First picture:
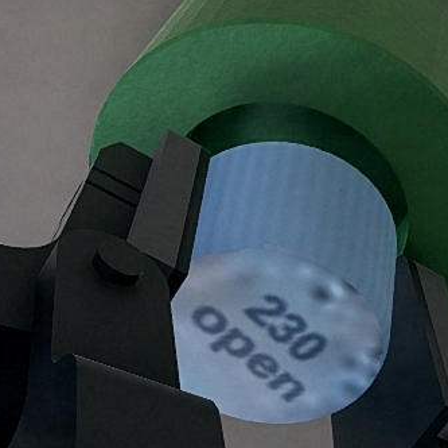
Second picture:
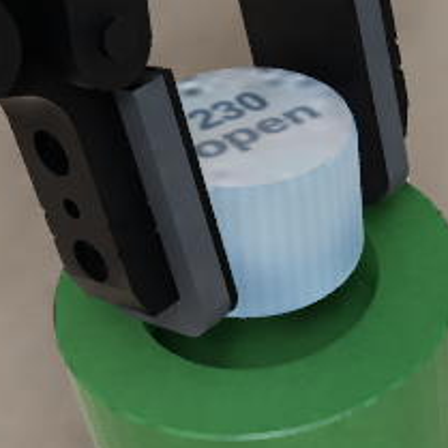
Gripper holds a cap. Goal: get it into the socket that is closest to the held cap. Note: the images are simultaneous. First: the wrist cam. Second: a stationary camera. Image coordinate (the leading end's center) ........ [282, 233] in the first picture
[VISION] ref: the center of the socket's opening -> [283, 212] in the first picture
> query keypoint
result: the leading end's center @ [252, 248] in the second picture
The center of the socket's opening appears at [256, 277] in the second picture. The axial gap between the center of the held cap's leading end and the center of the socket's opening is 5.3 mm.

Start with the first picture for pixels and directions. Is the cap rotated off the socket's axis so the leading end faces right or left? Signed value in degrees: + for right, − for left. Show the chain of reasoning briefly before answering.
Leading end at [282, 233]
20 mm back along its center line: [265, 329]
If it were straight, that would be at [249, 322]
The difference has a component of 17.3 px right
At about 7.62 px/mm, that's 17.3 / 7.62 = 2.3 mm
Its tail end leans asin(2.3 / 20) = 7° that way, so its leading end points left
So: -7
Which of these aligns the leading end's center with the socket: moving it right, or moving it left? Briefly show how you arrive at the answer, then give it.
Leading end at [282, 233], socket at [283, 212]
Gap along the axis ≈ 5.3 mm
Pushed straight in, it lands at [289, 213]
Its miss has a component of 6.0 px right
Scale that way ≈ 6.5 px/mm
Offset = 6.0 / 6.5 = 0.9 mm
So: Left
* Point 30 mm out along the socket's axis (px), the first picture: [233, 345]
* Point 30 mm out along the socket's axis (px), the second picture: [226, 123]
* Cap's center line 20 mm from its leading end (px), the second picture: [242, 136]
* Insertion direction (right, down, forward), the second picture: [0.09, 0.66, 0.74]
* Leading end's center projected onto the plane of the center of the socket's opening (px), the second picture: [257, 273]
